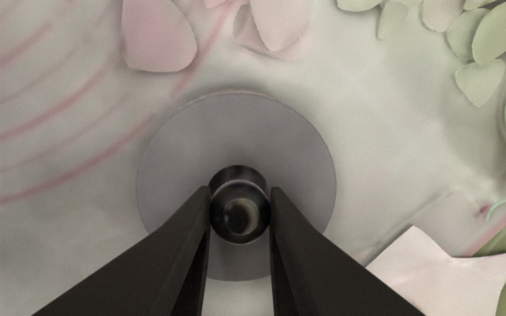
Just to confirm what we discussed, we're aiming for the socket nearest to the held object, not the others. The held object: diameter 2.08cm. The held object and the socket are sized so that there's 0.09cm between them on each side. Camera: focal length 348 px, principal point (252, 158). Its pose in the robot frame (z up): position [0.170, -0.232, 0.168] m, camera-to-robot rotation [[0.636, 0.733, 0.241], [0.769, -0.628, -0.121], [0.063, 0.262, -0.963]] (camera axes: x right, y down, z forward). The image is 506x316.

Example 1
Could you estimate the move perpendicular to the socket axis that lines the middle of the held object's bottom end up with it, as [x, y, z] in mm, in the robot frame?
[-3.1, 2.1, 0.0]
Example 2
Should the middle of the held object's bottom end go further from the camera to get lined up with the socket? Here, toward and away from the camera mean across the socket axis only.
no
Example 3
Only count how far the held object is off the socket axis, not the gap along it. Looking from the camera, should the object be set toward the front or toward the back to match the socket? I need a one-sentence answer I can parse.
It should be set toward the front.
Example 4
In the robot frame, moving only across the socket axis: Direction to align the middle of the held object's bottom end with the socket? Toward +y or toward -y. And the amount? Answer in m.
0.0021 m +y
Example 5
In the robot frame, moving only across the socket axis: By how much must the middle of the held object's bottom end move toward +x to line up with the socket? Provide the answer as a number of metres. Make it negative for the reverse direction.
-0.0031
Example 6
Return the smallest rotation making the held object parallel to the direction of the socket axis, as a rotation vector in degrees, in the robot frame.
[12, 15, 0]
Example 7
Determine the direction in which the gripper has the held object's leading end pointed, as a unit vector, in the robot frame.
[0.26, -0.21, -0.94]
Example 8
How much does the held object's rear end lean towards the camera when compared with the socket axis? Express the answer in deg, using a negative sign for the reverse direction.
+19
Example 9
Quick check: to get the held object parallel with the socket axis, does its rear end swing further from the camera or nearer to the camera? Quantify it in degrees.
19° further
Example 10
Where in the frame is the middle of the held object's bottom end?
(239, 208)
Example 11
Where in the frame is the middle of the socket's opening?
(237, 194)
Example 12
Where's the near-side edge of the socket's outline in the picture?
(236, 164)
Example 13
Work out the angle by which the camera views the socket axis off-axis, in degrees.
21
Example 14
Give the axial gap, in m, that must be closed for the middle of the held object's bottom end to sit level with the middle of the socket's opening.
0.0042 m
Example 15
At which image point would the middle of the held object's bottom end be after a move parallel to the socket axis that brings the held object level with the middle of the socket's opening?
(239, 204)
